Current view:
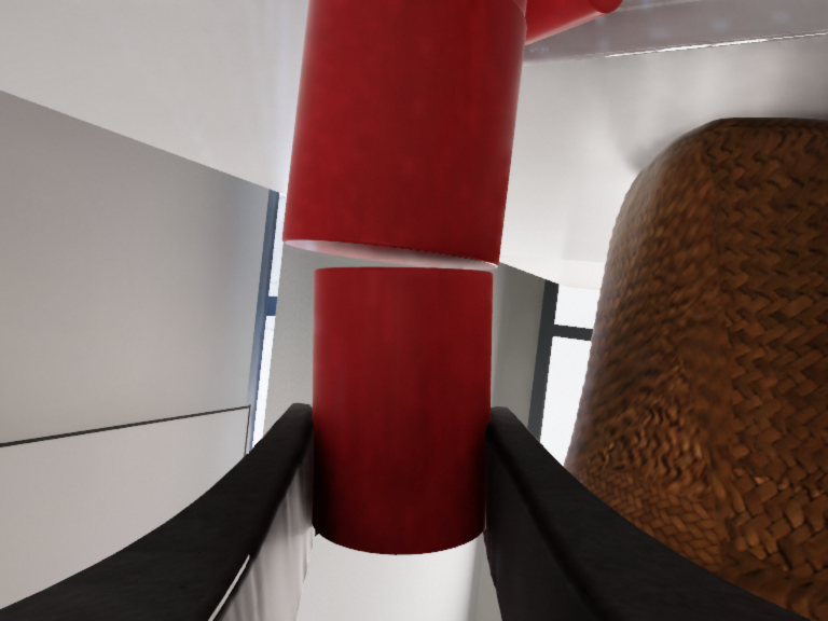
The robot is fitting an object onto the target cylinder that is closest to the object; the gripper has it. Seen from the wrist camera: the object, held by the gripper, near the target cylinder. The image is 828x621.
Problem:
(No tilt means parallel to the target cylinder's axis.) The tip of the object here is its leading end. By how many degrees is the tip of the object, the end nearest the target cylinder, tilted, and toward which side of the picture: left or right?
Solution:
6° to the left

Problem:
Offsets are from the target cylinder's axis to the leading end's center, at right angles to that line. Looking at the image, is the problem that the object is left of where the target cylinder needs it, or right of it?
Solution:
It's right of it.
